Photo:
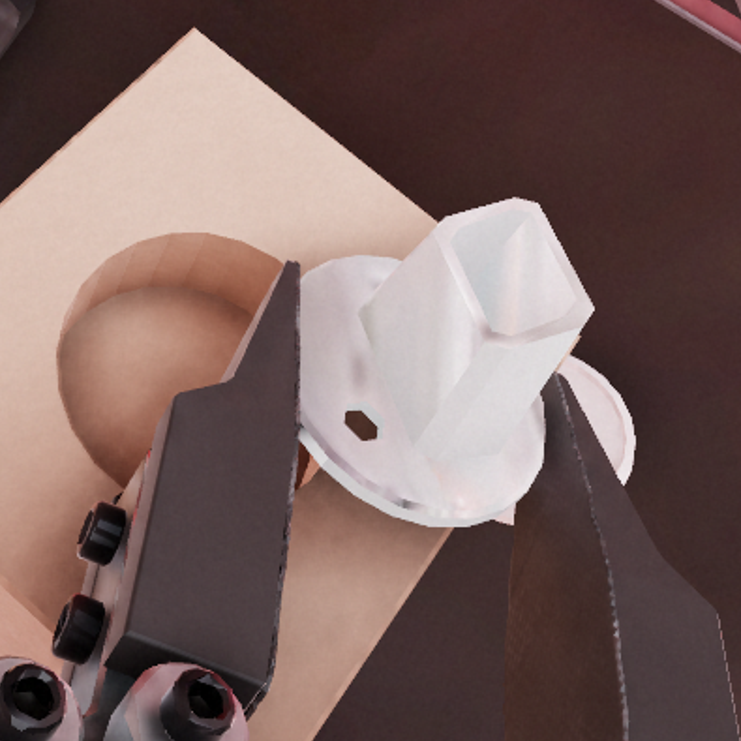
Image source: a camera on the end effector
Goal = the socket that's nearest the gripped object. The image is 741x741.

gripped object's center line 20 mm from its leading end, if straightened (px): [467, 313]
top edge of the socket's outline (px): [209, 233]
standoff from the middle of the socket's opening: 0.0078 m
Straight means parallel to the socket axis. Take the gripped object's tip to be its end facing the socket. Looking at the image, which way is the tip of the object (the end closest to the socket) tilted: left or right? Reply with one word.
left
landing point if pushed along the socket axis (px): [383, 415]
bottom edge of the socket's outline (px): [200, 517]
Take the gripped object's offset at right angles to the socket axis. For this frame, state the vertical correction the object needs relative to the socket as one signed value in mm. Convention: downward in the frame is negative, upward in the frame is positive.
+3.5 mm
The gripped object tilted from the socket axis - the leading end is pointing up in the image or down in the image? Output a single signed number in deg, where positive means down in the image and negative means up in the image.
12
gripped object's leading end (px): [404, 389]
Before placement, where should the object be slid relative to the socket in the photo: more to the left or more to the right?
It should be slid more to the left.
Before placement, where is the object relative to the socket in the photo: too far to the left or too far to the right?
It's too far to the right.
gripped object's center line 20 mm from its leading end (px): [488, 283]
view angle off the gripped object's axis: 45°
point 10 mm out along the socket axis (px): [225, 330]
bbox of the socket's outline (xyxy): [56, 232, 347, 518]
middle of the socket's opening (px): [205, 366]
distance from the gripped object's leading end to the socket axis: 0.0217 m
